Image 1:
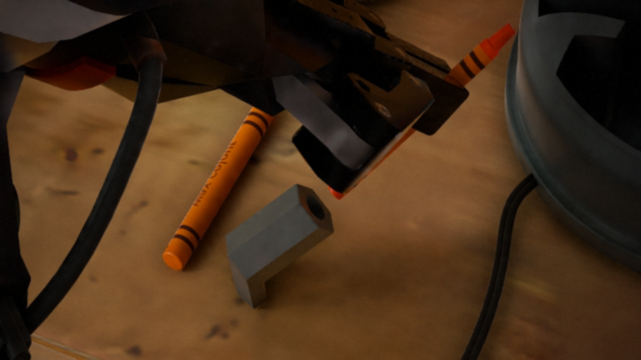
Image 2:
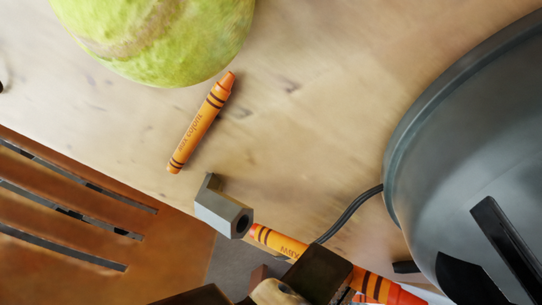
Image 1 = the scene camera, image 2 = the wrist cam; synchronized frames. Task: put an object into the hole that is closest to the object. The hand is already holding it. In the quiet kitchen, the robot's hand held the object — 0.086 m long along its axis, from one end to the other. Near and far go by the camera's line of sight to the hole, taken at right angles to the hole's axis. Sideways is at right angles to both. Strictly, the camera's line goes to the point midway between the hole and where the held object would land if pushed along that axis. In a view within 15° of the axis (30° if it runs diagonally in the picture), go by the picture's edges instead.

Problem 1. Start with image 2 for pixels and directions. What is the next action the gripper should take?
Tilt the object's tail end 5° down in the image and 8° away from the camera, pivoting on its leading end. Then push it straight in.
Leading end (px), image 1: [333, 192]
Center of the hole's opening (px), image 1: [315, 207]
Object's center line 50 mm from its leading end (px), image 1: [435, 98]
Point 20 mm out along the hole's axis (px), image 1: [358, 176]
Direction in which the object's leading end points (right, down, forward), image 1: [-0.71, 0.66, 0.23]
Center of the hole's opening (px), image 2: [242, 223]
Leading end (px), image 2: [252, 229]
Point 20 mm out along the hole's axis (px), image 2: [268, 239]
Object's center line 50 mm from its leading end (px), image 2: [332, 266]
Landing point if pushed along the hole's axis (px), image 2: [242, 223]
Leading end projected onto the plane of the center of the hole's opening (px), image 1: [314, 206]
